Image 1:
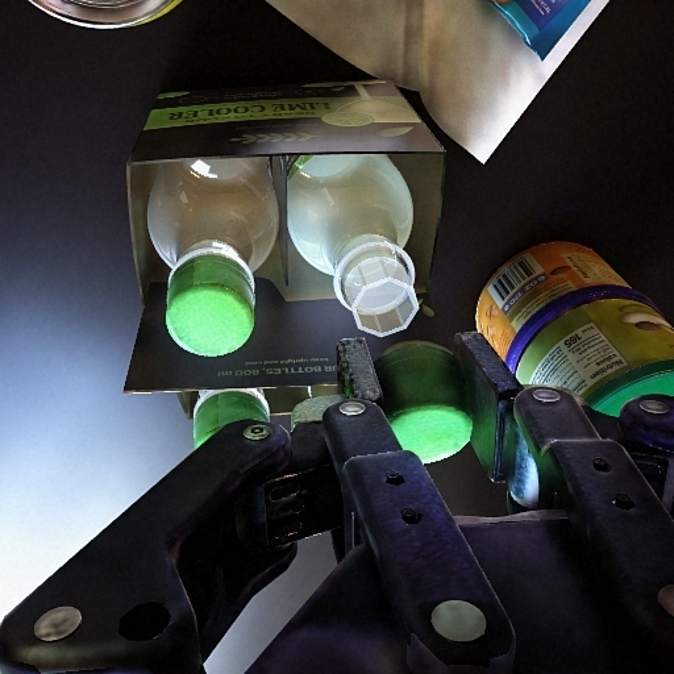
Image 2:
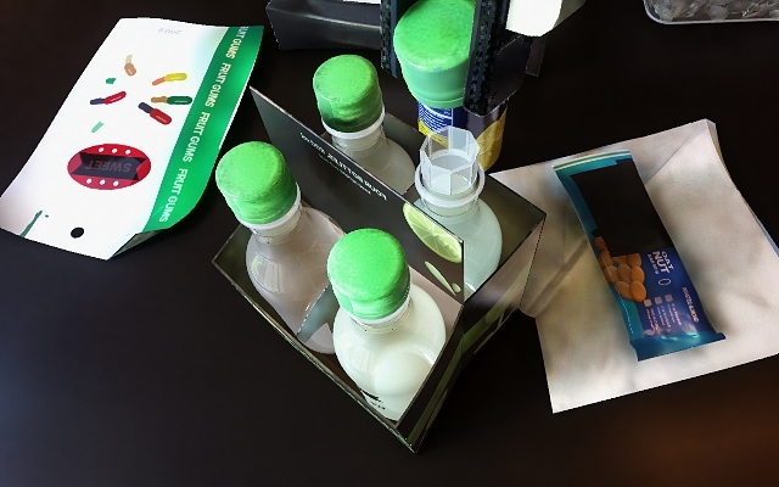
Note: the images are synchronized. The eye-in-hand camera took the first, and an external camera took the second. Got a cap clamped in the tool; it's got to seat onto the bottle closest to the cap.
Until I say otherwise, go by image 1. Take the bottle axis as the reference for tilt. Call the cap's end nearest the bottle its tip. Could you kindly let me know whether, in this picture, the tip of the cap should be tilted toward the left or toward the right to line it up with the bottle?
The tip should be tilted toward the left.
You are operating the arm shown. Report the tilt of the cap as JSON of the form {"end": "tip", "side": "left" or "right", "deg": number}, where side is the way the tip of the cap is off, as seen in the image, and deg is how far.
{"end": "tip", "side": "right", "deg": 7}
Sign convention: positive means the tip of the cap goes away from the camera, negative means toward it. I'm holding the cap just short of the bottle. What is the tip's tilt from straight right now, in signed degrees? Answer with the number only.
-11
